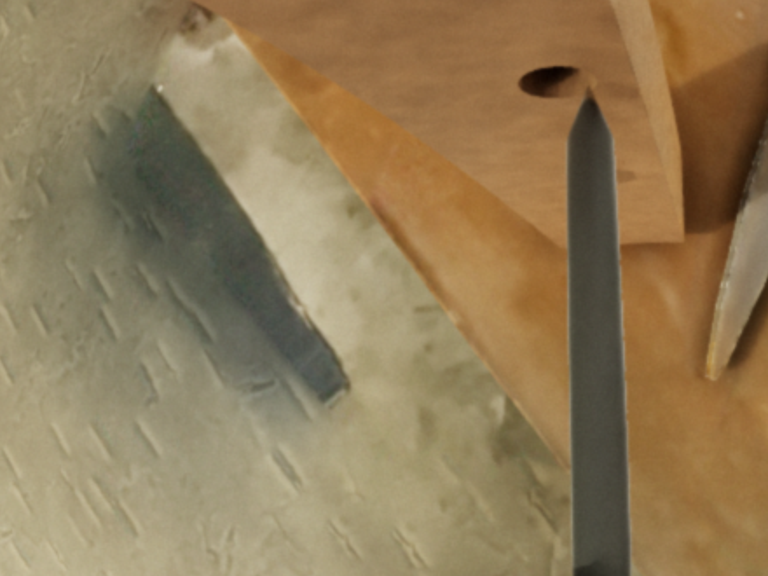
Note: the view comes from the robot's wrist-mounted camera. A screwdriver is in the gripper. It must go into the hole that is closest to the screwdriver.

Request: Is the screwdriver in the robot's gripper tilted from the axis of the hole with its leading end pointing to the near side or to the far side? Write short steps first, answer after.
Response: If it were straight, the screwdriver would be seen about 63° from end-on
It's seen about 41° from end-on
Its tail end leans 63 - 41 = 22° to the near side, so its leading end points to the far side
Final answer: Far side

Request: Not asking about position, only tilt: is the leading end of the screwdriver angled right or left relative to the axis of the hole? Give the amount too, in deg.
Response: 0 degrees

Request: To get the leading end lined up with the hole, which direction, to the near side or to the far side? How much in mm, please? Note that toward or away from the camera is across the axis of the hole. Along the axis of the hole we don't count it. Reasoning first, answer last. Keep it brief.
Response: Leading end at (588, 84), hole at (557, 83)
Gap along the axis ≈ 0.2 mm
Pushed straight in, it lands at (588, 83)
Its miss has a component of 0.7 px to the far side
Scale that way ≈ 3.04 px/mm
Offset = 0.7 / 3.04 = 0.2 mm
Final answer: 0.2 mm to the near side

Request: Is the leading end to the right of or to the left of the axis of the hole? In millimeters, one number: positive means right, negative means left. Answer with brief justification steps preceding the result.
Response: Leading end at (588, 84), hole at (557, 83)
Gap along the axis ≈ 0.2 mm
Pushed straight in, it lands at (588, 83)
Its miss has a component of 30.8 px right
Scale that way ≈ 7.48 px/mm
Offset = 30.8 / 7.48 = 4.1 mm
Final answer: 4.1
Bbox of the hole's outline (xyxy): [518, 66, 596, 98]
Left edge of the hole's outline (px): (517, 85)
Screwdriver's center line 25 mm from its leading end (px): (593, 216)
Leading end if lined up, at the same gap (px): (557, 84)
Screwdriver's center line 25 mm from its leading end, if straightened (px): (592, 246)
